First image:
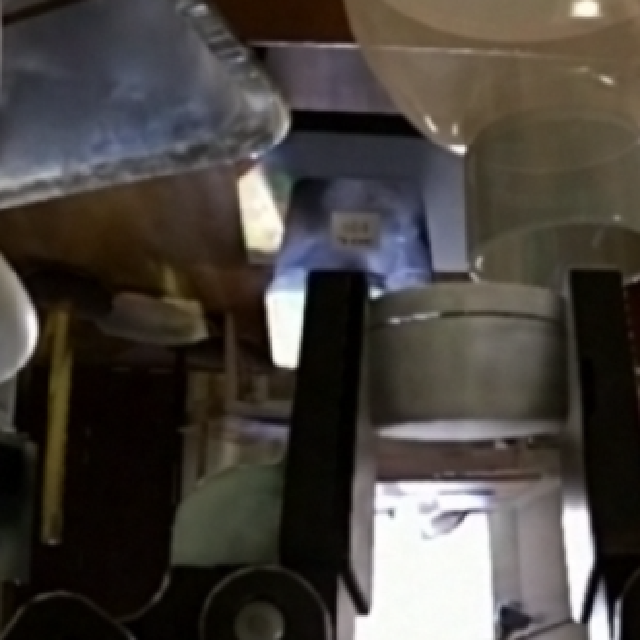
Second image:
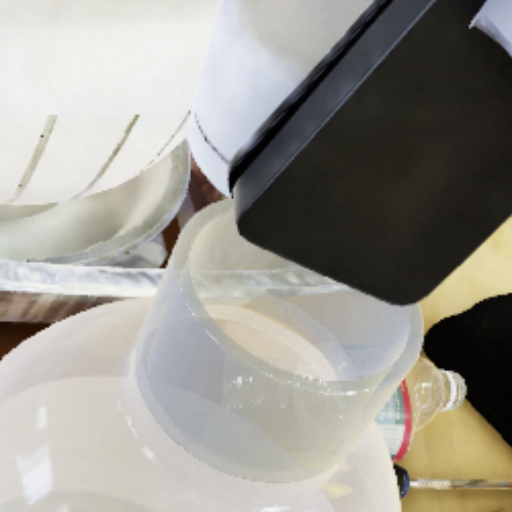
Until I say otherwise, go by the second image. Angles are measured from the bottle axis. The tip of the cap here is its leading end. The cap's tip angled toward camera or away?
away
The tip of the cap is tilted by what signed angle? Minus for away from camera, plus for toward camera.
-2°
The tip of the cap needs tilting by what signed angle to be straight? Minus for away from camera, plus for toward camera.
+2°
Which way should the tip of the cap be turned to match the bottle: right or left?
Left
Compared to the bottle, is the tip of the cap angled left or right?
Right.
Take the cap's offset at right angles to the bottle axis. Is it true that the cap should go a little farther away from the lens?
No
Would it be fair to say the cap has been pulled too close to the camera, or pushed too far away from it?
pushed
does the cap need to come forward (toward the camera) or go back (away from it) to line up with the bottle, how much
forward, 12.2 mm
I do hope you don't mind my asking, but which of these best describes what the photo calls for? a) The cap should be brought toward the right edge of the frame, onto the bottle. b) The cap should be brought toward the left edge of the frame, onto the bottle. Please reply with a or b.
a
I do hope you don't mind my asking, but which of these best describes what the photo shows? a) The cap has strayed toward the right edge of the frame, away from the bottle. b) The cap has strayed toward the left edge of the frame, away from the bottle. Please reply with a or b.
b
